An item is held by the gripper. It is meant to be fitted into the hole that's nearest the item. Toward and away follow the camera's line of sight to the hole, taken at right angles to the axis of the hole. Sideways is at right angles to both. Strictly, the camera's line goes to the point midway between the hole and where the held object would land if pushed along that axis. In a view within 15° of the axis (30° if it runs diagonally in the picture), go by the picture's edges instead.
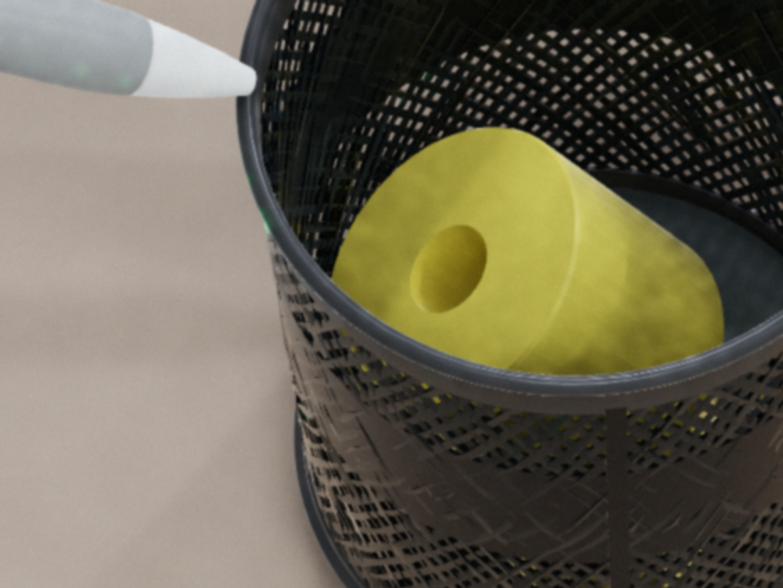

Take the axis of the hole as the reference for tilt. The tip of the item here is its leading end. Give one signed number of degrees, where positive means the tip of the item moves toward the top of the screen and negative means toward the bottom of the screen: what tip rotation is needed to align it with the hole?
-19

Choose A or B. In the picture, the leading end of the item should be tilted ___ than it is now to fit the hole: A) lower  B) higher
A

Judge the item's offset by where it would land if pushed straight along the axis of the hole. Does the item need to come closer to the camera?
Yes.

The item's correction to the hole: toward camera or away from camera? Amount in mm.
Toward camera, 4.1 mm.

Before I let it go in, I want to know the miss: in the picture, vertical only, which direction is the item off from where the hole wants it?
Up

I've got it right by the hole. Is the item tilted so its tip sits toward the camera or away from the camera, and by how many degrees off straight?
Tip toward the camera, 13°

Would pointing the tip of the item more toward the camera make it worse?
Yes

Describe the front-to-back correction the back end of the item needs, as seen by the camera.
Leaning toward the camera
